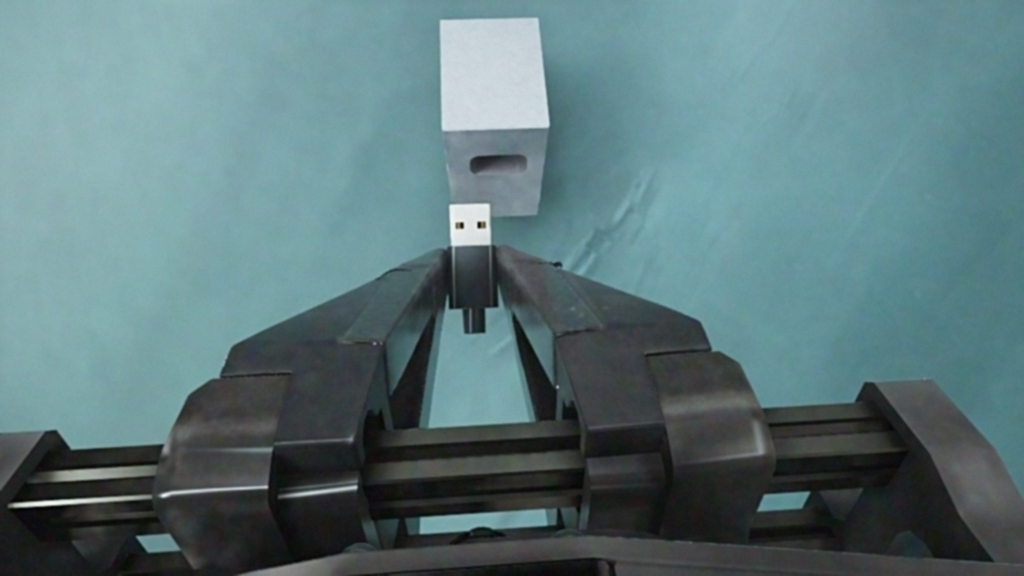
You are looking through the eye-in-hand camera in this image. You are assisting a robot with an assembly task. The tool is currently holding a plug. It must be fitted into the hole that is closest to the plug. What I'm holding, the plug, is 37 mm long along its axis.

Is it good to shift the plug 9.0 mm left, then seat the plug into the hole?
No. That move goes the wrong way. Swing the plug's tail end 19° closer to the camera, pivoting on its leading end. Move the plug 9.0 mm right. Then push it straight in.
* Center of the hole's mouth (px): (498,165)
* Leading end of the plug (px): (469,206)
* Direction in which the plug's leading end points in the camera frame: [-0.04, -1.00, 0.07]
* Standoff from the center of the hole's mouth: 13.9 mm
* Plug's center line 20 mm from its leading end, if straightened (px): (472,268)
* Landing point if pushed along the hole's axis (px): (468,166)
